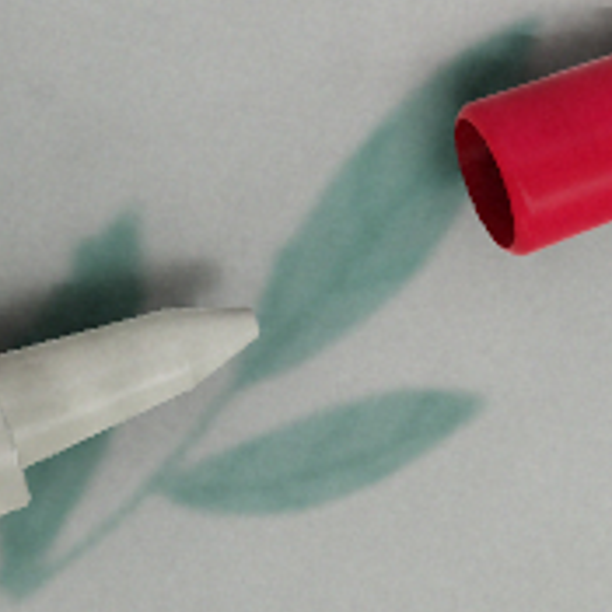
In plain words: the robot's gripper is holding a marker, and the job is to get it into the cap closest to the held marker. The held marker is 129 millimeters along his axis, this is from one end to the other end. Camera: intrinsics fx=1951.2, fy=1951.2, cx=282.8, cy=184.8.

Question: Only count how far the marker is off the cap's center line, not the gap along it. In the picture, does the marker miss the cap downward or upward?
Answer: It misses downward in the picture.
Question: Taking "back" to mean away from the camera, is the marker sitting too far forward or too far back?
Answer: too far back
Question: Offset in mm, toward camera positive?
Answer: -7 mm
